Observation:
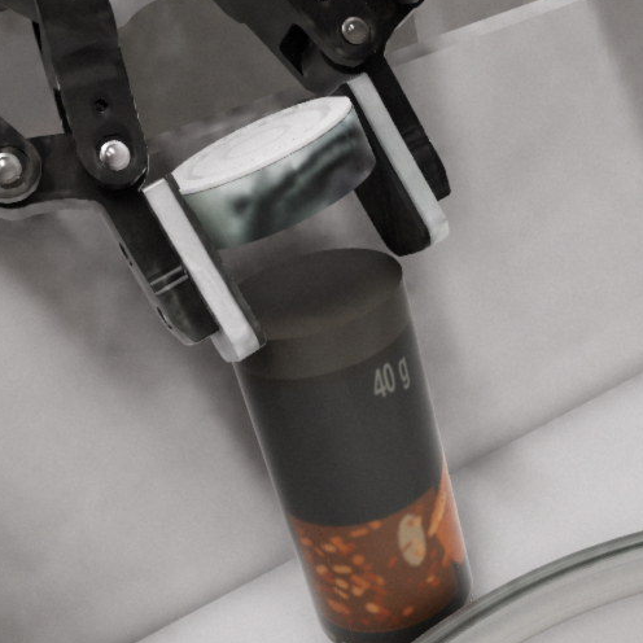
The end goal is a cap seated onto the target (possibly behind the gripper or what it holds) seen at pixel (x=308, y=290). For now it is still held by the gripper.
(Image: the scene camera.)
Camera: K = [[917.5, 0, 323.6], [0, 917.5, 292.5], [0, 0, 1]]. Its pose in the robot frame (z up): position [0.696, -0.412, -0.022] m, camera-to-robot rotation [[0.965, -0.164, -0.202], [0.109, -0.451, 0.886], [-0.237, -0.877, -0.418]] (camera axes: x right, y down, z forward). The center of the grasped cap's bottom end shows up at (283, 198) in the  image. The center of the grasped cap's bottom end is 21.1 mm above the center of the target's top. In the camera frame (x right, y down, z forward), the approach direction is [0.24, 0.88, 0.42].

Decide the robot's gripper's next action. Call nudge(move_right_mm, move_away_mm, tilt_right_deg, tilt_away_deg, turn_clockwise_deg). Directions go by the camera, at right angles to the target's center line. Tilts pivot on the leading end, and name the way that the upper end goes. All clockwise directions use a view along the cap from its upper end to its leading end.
nudge(0.1, 0.3, 10, -4, 0)
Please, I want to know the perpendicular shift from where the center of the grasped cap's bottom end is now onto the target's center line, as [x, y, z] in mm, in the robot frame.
[0.0, 0.3, 0.0]
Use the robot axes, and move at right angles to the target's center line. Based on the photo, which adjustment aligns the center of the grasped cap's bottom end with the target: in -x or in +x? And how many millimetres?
0.0 mm
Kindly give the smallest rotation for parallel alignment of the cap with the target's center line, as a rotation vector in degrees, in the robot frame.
[1, 10, 0]
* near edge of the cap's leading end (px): (289, 227)
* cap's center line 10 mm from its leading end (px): (261, 154)
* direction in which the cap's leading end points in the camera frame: [0.40, 0.84, 0.36]
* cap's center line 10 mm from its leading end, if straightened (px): (270, 152)
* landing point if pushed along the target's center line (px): (308, 291)
